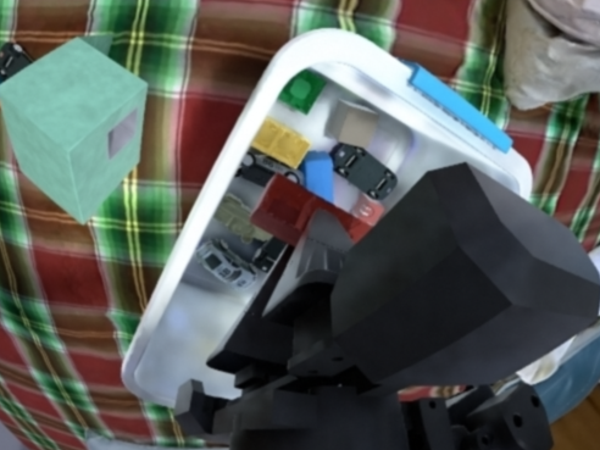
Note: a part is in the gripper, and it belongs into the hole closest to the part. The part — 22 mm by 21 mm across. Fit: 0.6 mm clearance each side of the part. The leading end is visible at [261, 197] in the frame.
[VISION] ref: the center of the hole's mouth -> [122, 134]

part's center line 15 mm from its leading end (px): [287, 212]
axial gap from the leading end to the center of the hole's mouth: 77 mm
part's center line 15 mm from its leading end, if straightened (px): [288, 211]
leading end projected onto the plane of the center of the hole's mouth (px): [132, 117]
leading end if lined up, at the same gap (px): [251, 215]

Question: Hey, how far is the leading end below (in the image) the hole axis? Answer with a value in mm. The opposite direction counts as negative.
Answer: -10

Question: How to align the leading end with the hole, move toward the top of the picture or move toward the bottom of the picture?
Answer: down

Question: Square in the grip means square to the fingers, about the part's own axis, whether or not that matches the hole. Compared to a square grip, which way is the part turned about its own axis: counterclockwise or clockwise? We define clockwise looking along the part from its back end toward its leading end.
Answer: counterclockwise

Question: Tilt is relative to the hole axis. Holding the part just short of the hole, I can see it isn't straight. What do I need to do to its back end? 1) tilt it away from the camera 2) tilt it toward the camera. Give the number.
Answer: 2

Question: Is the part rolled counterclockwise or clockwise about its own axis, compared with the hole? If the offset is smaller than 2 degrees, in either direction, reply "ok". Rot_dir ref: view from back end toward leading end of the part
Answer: counterclockwise
